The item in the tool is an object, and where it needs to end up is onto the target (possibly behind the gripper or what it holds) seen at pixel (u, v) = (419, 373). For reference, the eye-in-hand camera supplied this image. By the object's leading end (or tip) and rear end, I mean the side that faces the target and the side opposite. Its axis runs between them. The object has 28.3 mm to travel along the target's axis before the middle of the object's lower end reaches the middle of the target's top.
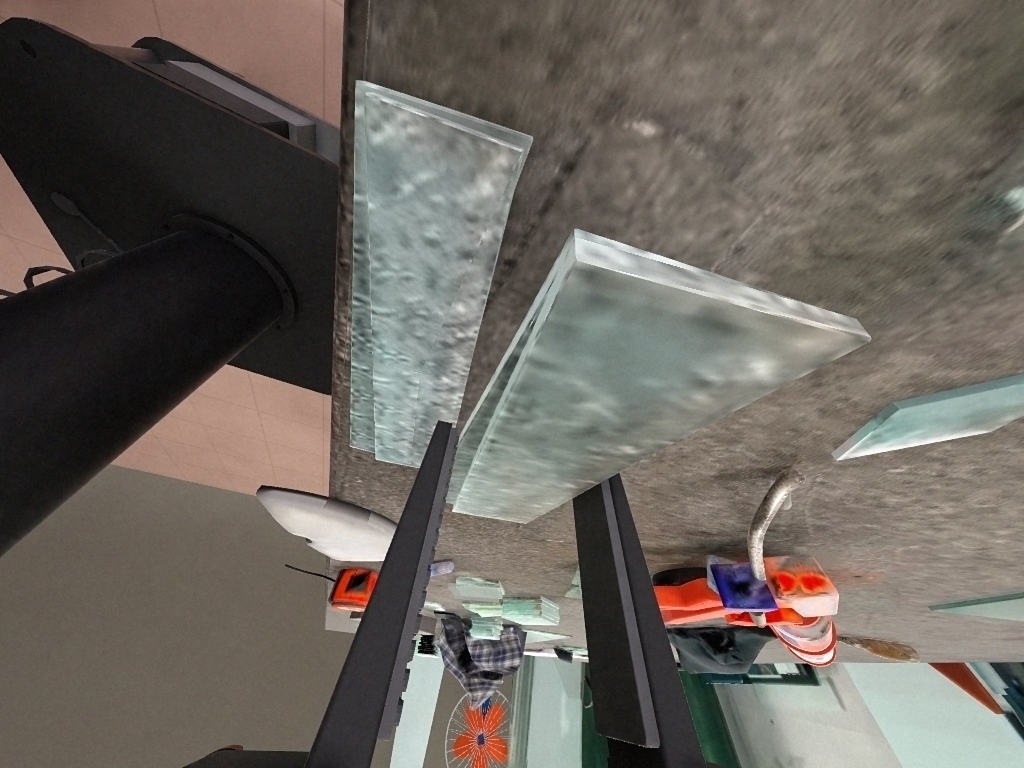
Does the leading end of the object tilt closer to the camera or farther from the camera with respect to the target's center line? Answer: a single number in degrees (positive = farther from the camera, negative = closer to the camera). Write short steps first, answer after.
If it were straight, the object would be seen about 58° from end-on
It's seen about 69° from end-on
Its rear end leans 69 - 58 = 11° farther from the camera, so its leading end points closer to the camera
So: -11
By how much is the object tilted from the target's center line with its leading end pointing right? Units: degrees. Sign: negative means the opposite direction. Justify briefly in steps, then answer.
Leading end at (513, 454)
10 mm back along its center line: (510, 483)
If it were straight, that would be at (511, 481)
The difference has a component of 0.4 px right
At about 3.08 px/mm, that's 0.4 / 3.08 = 0.1 mm
Its rear end leans asin(0.1 / 10) = 1° that way, so its leading end points left
So: -1
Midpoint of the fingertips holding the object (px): (522, 453)
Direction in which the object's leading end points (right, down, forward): [0.10, -0.82, 0.56]
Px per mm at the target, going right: 2.6
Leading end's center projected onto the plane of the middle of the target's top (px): (517, 393)
